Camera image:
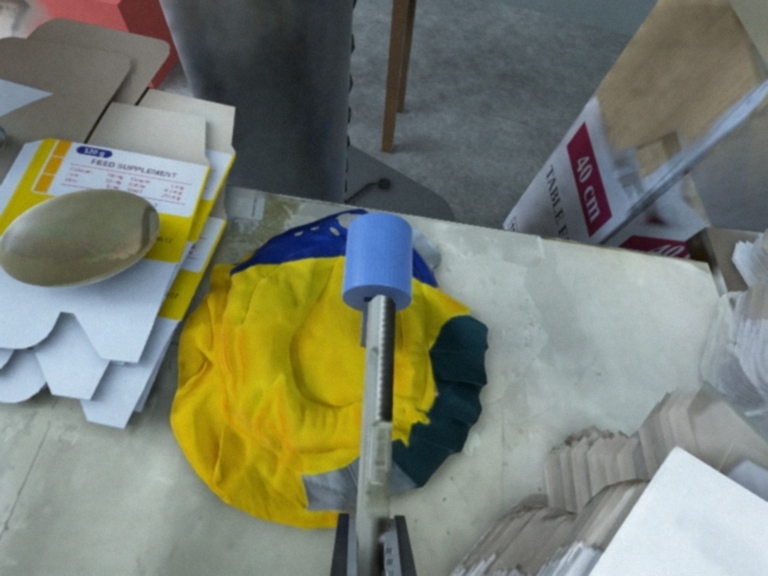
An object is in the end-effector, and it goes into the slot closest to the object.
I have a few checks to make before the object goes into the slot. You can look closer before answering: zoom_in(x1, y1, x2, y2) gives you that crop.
zoom_in(310, 260, 450, 400)
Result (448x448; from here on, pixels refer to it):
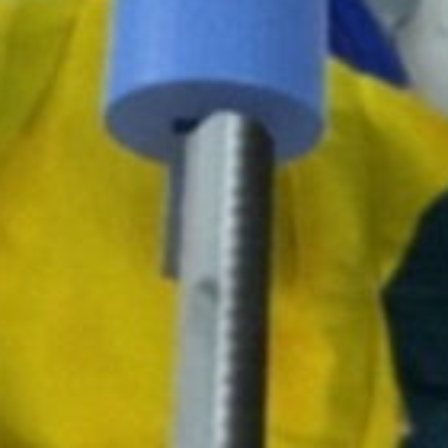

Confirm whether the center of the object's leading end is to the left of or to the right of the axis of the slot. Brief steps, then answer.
Leading end at (232, 119), slot at (213, 128)
Gap along the axis ≈ 2.2 mm
Pushed straight in, it lands at (232, 104)
Its miss has a component of 17.6 px right
Scale that way ≈ 7.65 px/mm
Offset = 17.6 / 7.65 = 2.3 mm
=> right

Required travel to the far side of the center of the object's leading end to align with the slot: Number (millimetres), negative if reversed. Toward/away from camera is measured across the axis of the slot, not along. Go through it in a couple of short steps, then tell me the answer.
Leading end at (232, 119), slot at (213, 128)
Gap along the axis ≈ 2.2 mm
Pushed straight in, it lands at (232, 104)
Its miss has a component of 25.5 px to the near side
Scale that way ≈ 3.24 px/mm
Offset = 25.5 / 3.24 = 7.9 mm
=> 7.9

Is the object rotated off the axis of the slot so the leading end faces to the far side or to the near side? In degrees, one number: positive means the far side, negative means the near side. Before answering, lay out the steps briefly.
Leading end at (232, 119)
30 mm back along its center line: (221, 354)
If it were straight, that would be at (222, 351)
The difference has a component of 3.5 px to the far side
At about 2.22 px/mm, that's 3.5 / 2.22 = 1.6 mm
Its rear end leans asin(1.6 / 30) = 3° that way, so its leading end points to the near side
=> -3

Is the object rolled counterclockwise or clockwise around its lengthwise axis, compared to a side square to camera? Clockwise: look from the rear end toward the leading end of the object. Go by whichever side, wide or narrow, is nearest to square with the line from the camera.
clockwise

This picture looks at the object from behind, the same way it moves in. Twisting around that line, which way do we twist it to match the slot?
Counterclockwise.

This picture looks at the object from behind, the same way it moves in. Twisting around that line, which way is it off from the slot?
Clockwise.
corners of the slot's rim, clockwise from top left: (173, 118), (257, 124), (253, 139), (170, 132)
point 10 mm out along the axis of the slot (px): (210, 198)
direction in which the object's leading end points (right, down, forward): [0.04, -0.92, 0.40]
